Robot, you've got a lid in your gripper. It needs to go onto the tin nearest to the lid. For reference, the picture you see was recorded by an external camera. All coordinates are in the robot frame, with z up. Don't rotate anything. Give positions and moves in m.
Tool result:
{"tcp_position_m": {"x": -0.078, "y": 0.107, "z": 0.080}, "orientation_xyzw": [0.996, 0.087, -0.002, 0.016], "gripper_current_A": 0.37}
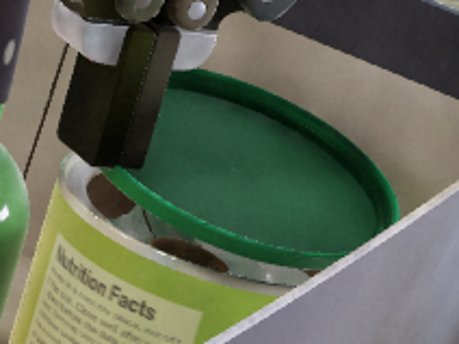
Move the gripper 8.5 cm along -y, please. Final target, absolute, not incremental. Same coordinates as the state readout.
{"x": -0.078, "y": 0.022, "z": 0.080}
